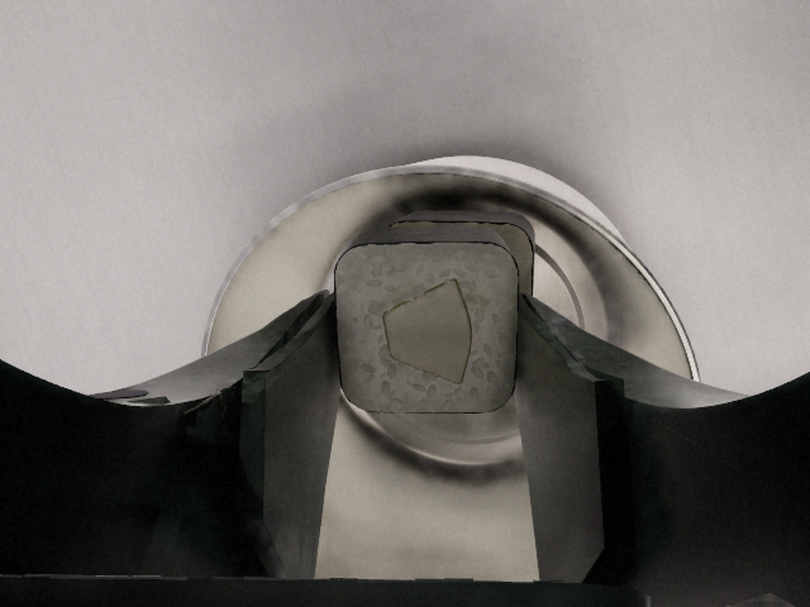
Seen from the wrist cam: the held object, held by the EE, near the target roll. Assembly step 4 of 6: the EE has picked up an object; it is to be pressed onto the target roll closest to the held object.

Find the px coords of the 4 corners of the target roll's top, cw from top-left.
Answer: (375, 219), (535, 222), (527, 377), (379, 366)
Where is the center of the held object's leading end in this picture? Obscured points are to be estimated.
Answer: (428, 302)
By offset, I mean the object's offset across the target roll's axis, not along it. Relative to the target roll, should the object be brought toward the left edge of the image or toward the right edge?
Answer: It should be brought toward the right edge.
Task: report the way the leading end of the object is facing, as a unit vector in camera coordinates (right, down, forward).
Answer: [0.06, -0.29, 0.96]
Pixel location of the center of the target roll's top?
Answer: (452, 299)
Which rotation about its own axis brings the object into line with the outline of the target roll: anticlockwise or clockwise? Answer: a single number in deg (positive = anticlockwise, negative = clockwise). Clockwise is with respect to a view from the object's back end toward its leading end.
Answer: -0.5
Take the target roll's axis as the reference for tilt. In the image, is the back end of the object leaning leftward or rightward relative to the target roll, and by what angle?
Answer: Rightward, 9.9°
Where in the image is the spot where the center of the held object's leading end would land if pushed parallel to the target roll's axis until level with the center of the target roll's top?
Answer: (432, 296)
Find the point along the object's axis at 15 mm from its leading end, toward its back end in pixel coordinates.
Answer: (427, 320)
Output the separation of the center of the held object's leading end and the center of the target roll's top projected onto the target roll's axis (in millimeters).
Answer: 6.4
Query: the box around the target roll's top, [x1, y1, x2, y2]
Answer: [375, 219, 535, 377]
